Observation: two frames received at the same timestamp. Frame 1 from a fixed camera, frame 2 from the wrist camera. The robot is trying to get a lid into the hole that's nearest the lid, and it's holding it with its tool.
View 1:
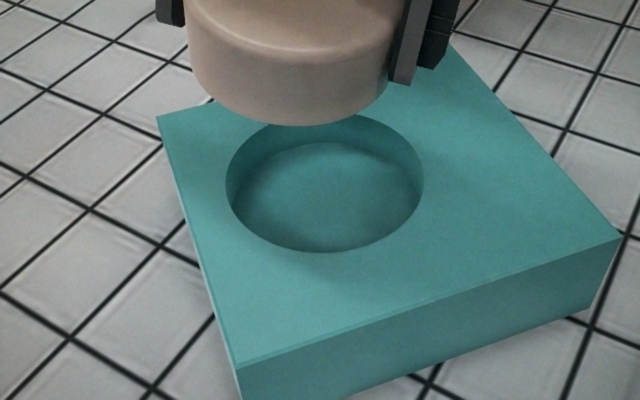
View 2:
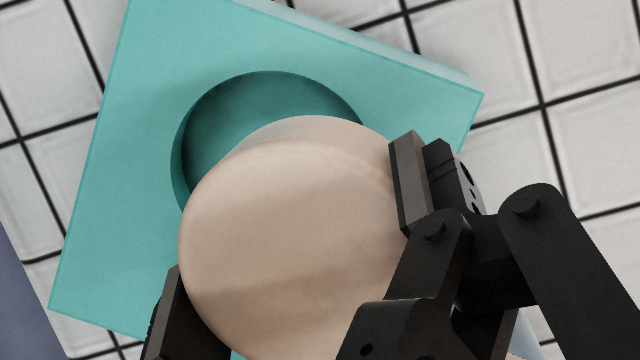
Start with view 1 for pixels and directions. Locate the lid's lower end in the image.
(292, 52)
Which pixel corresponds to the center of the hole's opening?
(324, 175)
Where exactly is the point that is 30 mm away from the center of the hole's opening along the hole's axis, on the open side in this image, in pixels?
(321, 105)
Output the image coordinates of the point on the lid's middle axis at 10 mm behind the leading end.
(294, 26)
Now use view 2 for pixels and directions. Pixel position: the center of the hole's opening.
(272, 173)
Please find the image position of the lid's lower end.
(319, 227)
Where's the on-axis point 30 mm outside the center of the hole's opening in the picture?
(261, 204)
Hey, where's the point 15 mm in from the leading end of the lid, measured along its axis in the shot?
(308, 249)
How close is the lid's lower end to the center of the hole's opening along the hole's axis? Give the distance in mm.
39.2 mm
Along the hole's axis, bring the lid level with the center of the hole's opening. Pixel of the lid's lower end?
(325, 183)
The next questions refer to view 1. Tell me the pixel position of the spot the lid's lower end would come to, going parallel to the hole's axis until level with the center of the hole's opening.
(299, 145)
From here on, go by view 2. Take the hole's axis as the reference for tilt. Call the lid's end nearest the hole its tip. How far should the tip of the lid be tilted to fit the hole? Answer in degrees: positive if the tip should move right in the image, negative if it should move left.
-8°
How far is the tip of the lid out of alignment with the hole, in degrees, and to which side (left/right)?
8 degrees, right
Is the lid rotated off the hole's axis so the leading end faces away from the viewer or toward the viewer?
toward
